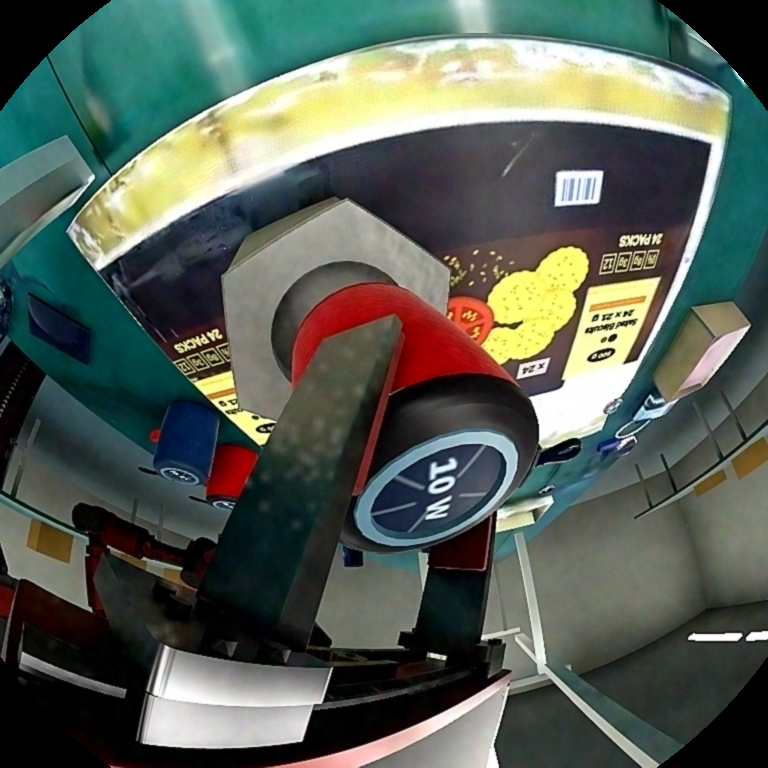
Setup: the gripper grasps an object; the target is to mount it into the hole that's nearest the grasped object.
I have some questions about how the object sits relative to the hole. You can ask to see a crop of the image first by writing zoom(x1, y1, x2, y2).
zoom(160, 70, 590, 500)
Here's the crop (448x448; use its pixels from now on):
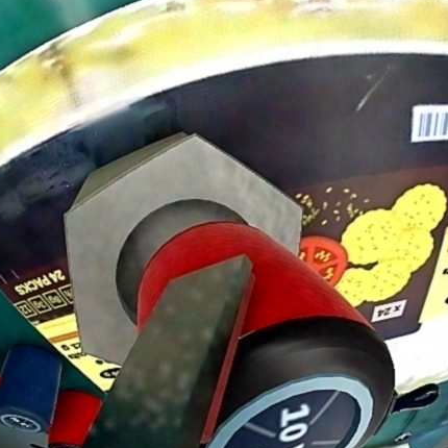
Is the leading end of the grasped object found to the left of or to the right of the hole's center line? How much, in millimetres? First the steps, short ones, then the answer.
Leading end at x=216, y=296, hole at x=193, y=275
Gap along the axis ≈ 18.0 mm
Pushed straight in, it lands at x=206, y=284
Its miss has a component of 12.2 px to the right
Scale that way ≈ 1.89 px/mm
Offset = 12.2 / 1.89 = 6.5 mm
So: 6.5 mm right
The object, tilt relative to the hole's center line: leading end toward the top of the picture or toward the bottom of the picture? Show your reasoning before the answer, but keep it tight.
Leading end at x=216, y=296
50 mm back along its center line: x=250, y=360
If it were straight, that would be at x=261, y=345
The difference has a component of 14.5 px toward the bottom of the picture
At about 2.45 px/mm, that's 14.5 / 2.45 = 5.9 mm
Its tail end leans asin(5.9 / 50) = 7° that way, so its leading end points toward the top of the picture
So: up
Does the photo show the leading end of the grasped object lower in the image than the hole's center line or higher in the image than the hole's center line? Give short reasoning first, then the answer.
Leading end at x=216, y=296, hole at x=193, y=275
Gap along the axis ≈ 18.0 mm
Pushed straight in, it lands at x=206, y=284
Its miss has a component of 10.2 px toward the bottom of the picture
Scale that way ≈ 1.84 px/mm
Offset = 10.2 / 1.84 = 5.5 mm
So: lower
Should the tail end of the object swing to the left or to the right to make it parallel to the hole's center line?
right
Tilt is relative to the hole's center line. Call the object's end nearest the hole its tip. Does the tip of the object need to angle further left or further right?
Further left
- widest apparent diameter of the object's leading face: 154 px
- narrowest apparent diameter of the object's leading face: 133 px
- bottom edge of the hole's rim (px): x=197, y=343
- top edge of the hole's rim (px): x=190, y=198
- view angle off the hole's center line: 22°
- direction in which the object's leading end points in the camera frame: [-0.27, -0.53, 0.80]
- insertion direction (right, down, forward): [-0.35, -0.42, 0.84]
